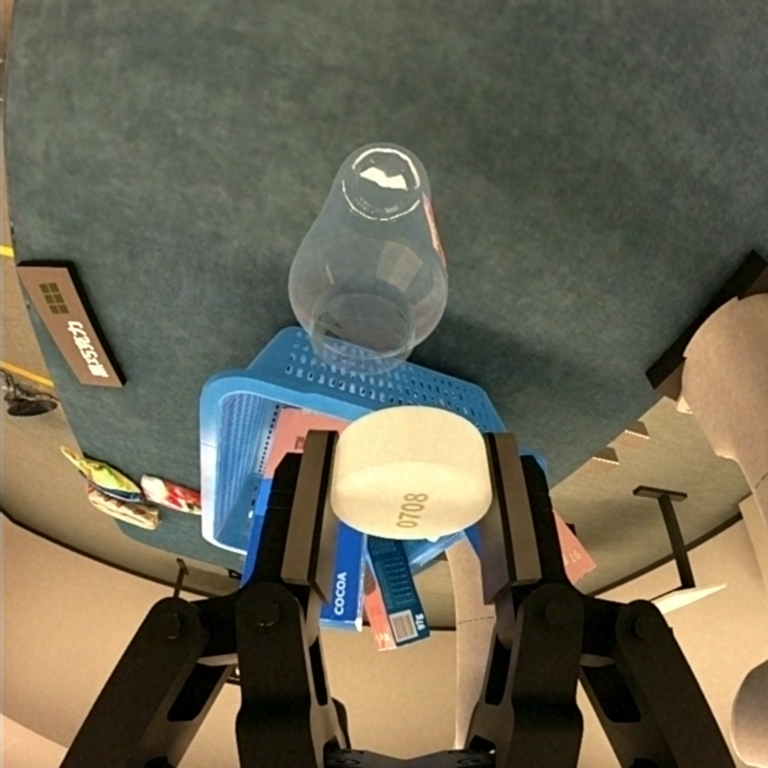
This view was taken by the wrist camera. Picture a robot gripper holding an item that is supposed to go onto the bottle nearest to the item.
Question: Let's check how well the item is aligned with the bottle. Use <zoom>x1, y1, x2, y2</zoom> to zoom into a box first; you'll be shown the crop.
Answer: <zoom>280, 220, 600, 540</zoom>
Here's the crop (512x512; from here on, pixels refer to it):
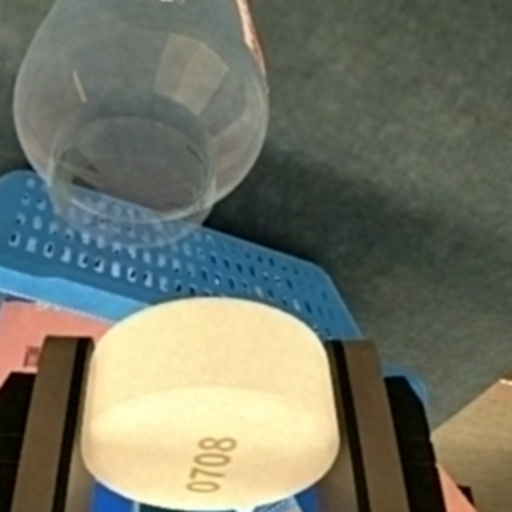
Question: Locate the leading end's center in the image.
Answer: [208, 369]
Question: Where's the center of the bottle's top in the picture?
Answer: [127, 214]
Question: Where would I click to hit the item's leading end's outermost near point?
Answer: [221, 292]
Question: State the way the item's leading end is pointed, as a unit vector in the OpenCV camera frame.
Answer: [0.03, -0.72, 0.69]
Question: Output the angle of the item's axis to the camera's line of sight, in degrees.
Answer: 56 deg
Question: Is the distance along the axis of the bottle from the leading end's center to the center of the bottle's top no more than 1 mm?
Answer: no
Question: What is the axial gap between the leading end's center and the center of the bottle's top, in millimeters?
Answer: 34.5 mm
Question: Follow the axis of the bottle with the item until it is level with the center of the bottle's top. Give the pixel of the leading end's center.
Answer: [207, 216]
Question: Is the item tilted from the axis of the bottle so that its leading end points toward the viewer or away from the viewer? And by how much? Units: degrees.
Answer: 0 deg
